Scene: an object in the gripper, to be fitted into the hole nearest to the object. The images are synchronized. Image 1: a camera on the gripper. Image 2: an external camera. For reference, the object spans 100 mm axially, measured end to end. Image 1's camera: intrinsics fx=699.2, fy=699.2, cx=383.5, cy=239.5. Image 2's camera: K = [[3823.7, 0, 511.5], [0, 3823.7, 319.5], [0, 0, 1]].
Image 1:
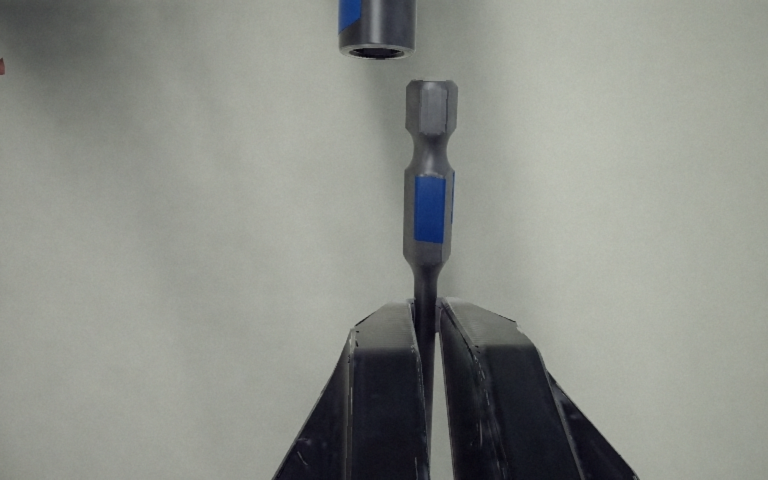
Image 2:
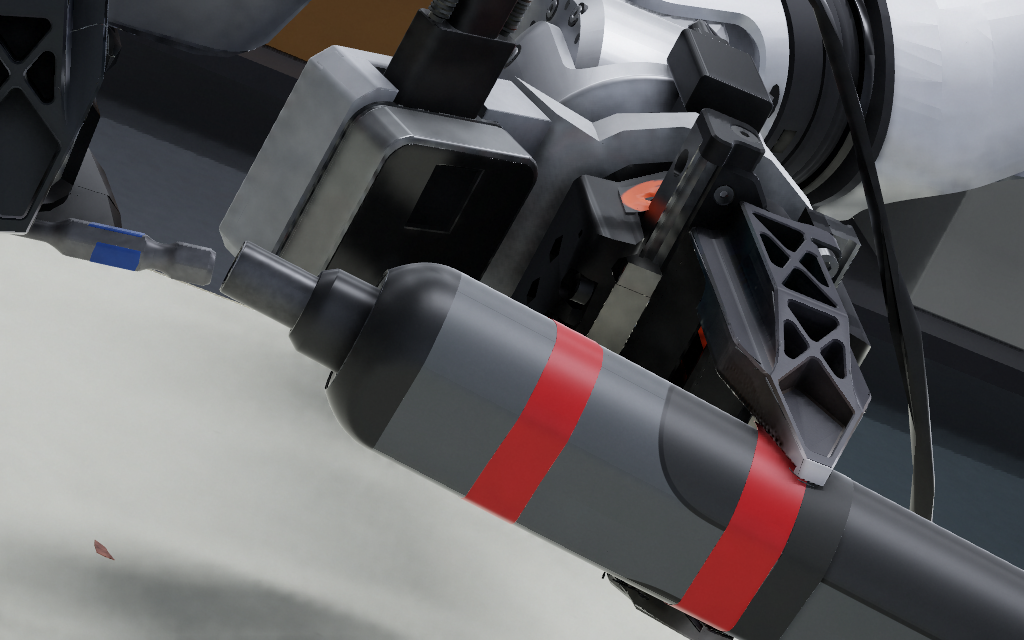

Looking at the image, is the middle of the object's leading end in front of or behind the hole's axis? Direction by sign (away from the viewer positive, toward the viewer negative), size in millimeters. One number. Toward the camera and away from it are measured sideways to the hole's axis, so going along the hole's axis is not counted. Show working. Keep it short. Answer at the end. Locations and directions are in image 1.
Image 1: leading end at [432, 78], hole at [376, 53]
Image 2: leading end at [213, 268], hole at [232, 265]
Let g be the gap along the axis, d the offset away from image 1's camera, and s the offset to the right in image 1
s ≈ 7.5 mm
In image 1 it looks 3.1 mm out along the axis: 0.98 g + 0.17 d - 0.01 s = 3.1
In image 2 it looks 2.0 mm across the axis (down is positive): 1.0 d + 0.04 s = 2.0
Solving: g = 2.9 mm, d = 1.7 mm
=> 1.7

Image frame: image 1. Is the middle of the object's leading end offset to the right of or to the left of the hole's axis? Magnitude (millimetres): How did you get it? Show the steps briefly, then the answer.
Leading end at [432, 78], hole at [376, 53]
Gap along the axis ≈ 2.9 mm
Pushed straight in, it lands at [433, 56]
Its miss has a component of 56.2 px to the right
Scale that way ≈ 7.48 px/mm
Offset = 56.2 / 7.48 = 7.5 mm
=> right, 7.5 mm

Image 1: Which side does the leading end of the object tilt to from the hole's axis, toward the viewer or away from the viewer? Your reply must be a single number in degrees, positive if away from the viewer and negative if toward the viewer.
-15

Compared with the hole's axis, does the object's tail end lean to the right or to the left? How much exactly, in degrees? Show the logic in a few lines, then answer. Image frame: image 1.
Leading end at [432, 78]
30 mm back along its center line: [425, 282]
If it were straight, that would be at [425, 298]
The difference has a component of 1.7 px to the right
At about 6.94 px/mm, that's 1.7 / 6.94 = 0.2 mm
Its tail end leans asin(0.2 / 30) = 0° that way
=> 0 degrees
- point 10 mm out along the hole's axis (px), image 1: [375, 129]
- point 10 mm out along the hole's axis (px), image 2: [181, 239]
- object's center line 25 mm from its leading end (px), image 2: [71, 237]
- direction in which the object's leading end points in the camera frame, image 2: [0.97, 0.21, 0.10]
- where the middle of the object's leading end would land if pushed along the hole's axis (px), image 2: [228, 276]
